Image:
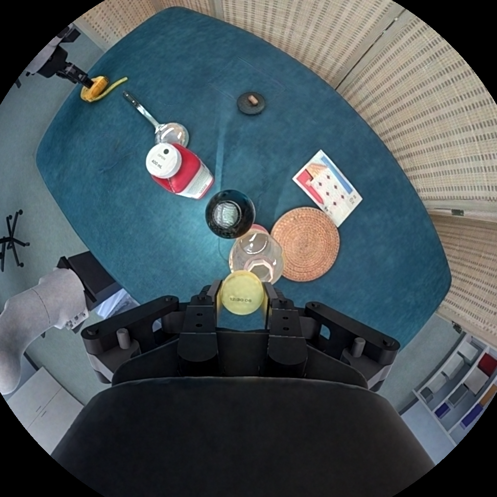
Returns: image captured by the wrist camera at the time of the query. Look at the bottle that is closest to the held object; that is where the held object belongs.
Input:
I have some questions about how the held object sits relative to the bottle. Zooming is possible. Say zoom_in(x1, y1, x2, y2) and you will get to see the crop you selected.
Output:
zoom_in(190, 240, 300, 350)
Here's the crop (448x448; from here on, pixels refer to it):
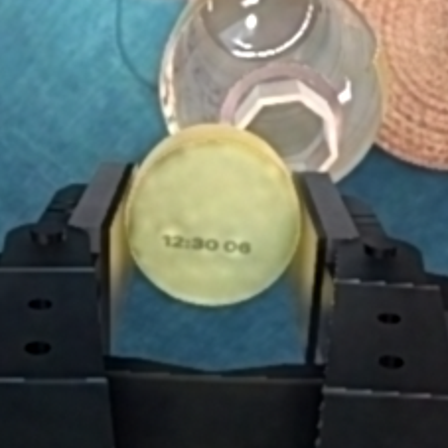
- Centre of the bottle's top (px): [286, 144]
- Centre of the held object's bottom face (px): [213, 201]
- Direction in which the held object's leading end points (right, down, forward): [-0.03, -0.04, 1.00]
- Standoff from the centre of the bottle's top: 36 mm
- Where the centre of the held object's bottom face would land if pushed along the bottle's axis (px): [216, 141]
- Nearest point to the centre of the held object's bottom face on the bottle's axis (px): [299, 204]

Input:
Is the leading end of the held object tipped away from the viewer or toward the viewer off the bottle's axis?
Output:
Away

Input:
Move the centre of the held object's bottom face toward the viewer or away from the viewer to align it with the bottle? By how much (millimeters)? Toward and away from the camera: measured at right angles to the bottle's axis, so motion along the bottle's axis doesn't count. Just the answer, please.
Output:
2 mm away

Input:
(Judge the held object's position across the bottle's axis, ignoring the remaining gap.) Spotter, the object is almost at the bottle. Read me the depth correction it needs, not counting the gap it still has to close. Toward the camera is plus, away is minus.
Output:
-2 mm
